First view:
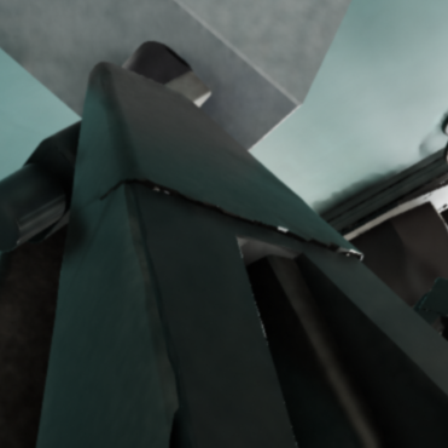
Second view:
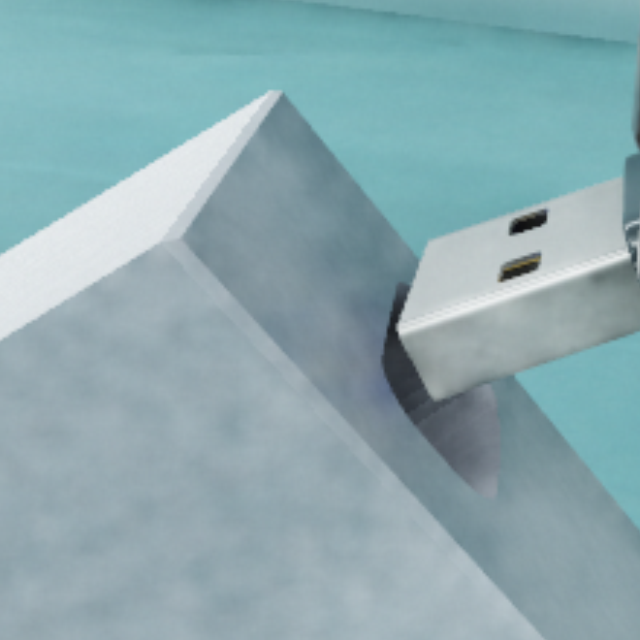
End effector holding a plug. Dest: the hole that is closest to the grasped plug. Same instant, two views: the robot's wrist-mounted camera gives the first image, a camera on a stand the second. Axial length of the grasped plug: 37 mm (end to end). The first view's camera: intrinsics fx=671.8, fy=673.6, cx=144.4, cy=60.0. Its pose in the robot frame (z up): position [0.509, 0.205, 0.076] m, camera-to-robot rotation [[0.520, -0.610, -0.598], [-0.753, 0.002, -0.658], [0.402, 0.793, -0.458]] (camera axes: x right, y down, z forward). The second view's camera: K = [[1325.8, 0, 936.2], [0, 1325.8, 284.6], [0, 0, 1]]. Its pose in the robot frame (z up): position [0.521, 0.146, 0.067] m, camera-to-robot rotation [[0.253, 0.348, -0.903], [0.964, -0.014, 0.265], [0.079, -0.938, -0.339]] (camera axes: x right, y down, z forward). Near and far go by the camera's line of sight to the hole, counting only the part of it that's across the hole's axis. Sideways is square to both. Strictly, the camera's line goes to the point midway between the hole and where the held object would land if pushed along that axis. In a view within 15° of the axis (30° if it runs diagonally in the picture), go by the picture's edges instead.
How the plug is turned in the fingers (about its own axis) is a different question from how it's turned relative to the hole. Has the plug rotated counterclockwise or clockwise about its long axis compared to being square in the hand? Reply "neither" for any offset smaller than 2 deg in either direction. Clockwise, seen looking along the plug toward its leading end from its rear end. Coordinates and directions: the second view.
neither
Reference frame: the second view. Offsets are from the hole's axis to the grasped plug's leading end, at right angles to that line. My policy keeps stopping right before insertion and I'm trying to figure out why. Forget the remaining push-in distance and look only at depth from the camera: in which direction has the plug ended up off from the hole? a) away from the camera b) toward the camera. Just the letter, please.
b
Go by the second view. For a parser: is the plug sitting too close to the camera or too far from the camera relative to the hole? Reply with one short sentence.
It is too close to the camera.
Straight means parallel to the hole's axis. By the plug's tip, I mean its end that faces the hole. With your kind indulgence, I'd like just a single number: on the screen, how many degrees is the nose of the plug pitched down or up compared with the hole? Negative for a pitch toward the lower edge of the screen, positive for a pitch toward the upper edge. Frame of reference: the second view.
+14°
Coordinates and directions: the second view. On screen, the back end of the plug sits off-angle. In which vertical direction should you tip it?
Up
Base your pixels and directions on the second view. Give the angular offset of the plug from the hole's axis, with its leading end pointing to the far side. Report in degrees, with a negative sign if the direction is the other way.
2
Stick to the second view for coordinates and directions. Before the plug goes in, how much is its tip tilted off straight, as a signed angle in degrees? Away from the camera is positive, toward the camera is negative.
+2°
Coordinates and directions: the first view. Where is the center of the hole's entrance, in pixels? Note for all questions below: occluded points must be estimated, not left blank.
[146, 90]
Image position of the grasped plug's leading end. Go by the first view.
[177, 108]
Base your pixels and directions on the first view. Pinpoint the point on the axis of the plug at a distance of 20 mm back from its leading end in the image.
[94, 159]
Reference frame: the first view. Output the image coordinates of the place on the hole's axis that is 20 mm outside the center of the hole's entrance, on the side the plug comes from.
[79, 168]
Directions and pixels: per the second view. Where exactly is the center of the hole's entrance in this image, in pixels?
[446, 385]
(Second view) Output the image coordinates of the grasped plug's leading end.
[432, 316]
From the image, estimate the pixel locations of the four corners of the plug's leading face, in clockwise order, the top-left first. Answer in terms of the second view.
[429, 237], [463, 304], [435, 405], [395, 330]
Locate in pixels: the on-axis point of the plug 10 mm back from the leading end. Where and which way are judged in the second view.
[612, 255]
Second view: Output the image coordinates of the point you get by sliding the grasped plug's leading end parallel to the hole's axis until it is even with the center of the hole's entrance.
[385, 345]
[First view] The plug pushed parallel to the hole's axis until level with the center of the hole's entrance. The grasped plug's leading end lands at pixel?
[184, 97]
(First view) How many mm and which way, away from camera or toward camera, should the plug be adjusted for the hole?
3.4 mm away from the camera.
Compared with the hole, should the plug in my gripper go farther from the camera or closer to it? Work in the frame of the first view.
It should go farther from the camera.
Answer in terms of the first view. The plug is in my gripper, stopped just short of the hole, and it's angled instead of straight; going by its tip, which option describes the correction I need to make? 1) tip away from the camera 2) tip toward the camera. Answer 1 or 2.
2
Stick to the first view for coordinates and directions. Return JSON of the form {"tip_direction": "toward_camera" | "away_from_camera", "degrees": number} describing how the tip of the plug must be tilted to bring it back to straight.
{"tip_direction": "toward_camera", "degrees": 7}
